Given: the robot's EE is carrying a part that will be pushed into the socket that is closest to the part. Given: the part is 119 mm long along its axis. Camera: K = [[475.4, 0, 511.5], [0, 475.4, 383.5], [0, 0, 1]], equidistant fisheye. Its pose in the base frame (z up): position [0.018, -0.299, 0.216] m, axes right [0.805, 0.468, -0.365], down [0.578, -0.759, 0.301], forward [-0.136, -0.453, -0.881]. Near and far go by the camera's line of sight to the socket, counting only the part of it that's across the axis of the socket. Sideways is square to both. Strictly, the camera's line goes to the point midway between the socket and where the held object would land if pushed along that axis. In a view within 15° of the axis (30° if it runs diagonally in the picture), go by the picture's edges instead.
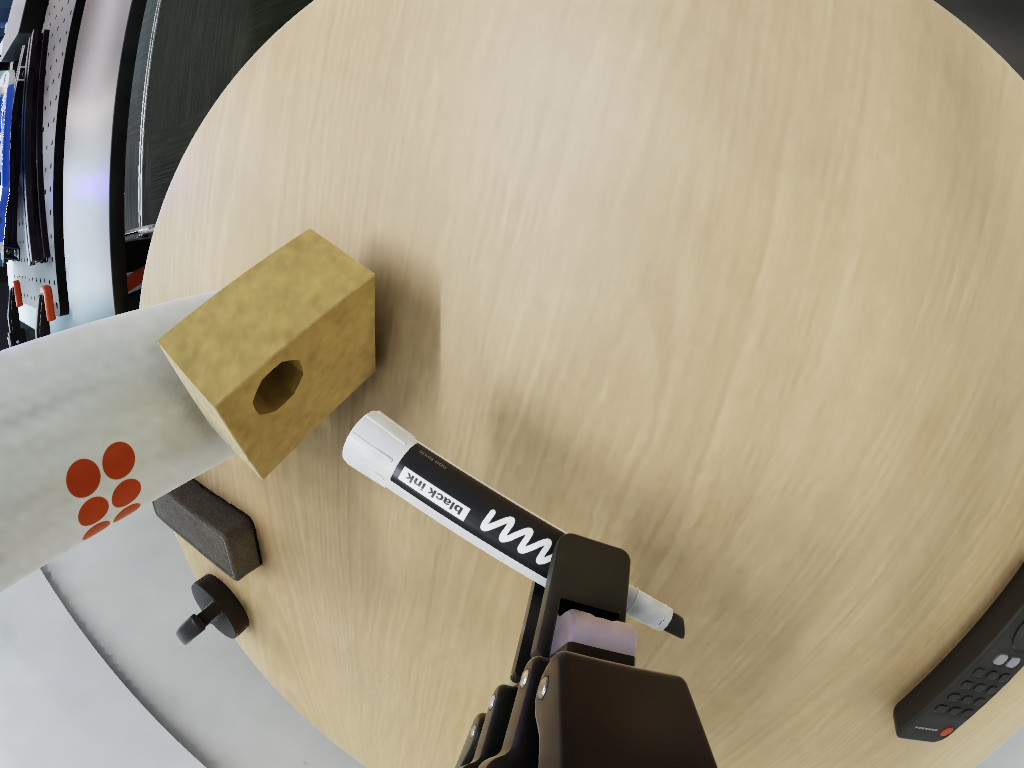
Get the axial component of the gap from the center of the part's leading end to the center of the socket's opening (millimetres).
35.7
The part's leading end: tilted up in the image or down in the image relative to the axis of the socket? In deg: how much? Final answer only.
5 degrees down
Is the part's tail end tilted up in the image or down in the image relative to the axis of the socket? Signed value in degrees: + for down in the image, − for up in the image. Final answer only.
-5
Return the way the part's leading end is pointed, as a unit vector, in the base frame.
[-1.00, -0.09, 0.02]
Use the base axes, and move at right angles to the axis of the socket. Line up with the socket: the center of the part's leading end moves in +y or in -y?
-y
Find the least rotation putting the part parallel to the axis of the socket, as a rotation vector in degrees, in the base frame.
[0, -1, -5]
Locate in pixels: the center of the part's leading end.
[360, 435]
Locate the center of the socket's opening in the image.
[278, 387]
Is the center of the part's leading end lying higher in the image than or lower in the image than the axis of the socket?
higher
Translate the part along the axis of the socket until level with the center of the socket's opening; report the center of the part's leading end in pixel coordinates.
[287, 371]
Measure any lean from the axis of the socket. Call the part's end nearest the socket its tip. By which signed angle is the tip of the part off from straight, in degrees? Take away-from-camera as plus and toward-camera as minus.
+3°
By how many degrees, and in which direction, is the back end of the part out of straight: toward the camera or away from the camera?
3°, toward the camera
